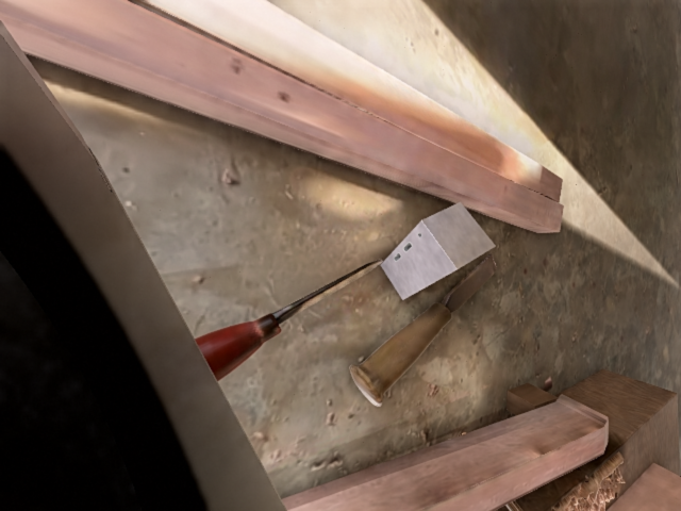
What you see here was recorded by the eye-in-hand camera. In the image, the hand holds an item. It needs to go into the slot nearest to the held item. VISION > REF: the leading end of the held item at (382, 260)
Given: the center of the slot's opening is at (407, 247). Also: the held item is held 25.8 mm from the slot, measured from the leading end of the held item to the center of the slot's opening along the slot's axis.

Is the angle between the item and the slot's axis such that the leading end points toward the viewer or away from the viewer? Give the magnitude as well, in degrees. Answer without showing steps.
1° toward
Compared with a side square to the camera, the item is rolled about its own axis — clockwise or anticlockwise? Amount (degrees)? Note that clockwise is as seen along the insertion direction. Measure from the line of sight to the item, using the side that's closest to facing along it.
Can't tell exactly from this view: somewhere between 2° anticlockwise and 33° anticlockwise. A closer look or another angle would help.
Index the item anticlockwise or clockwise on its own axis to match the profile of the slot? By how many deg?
Can't tell exactly from this view: somewhere between 39° clockwise and 7° clockwise. A closer look or another angle would help.
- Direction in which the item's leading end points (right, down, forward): [0.84, -0.42, 0.34]
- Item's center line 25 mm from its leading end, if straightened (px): (355, 273)
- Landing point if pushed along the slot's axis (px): (407, 247)
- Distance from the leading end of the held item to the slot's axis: 0.1 mm
